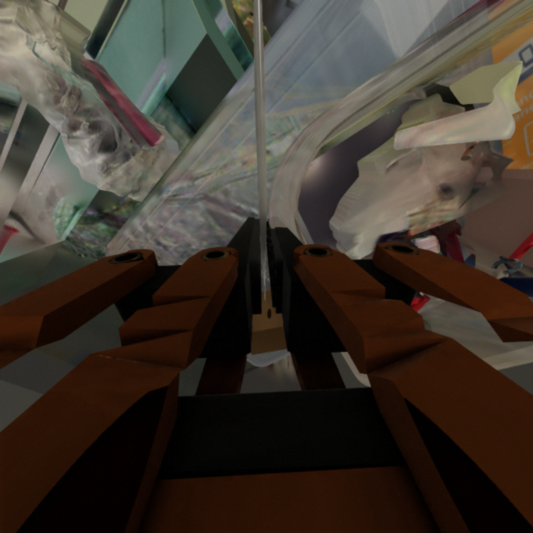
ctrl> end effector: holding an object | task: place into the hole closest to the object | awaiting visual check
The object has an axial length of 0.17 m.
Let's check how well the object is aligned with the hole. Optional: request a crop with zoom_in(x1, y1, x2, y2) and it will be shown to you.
zoom_in(220, 240, 320, 340)
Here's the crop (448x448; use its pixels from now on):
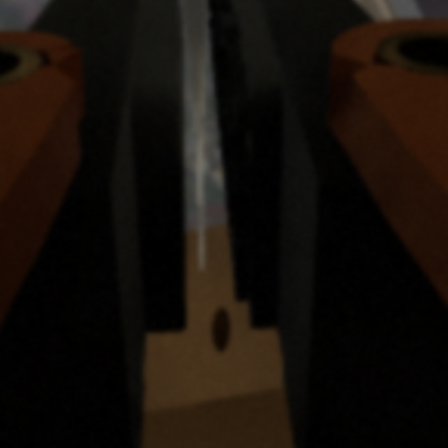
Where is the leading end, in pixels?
[202, 272]
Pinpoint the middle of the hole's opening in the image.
[220, 329]
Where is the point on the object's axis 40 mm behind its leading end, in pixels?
[197, 81]
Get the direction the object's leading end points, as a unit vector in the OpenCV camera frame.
[0.01, 0.82, 0.57]
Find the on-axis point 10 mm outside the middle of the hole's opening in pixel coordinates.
[209, 299]
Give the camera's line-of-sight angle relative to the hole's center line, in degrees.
33°
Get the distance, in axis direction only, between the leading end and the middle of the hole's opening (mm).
15.2 mm
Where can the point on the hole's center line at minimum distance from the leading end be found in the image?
[202, 283]
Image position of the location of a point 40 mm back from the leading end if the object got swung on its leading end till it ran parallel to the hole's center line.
[139, 109]
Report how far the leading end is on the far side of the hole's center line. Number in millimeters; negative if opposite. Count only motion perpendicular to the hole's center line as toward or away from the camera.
+2.3
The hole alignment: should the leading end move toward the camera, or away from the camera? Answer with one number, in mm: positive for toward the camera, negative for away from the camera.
+2.3
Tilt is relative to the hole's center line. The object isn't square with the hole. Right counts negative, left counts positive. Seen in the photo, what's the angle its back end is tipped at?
-14°
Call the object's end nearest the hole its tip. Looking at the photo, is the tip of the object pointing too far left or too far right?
It's pointing too far left.
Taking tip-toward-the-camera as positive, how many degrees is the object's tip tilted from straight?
4 degrees
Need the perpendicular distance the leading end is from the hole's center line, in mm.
2.4 mm
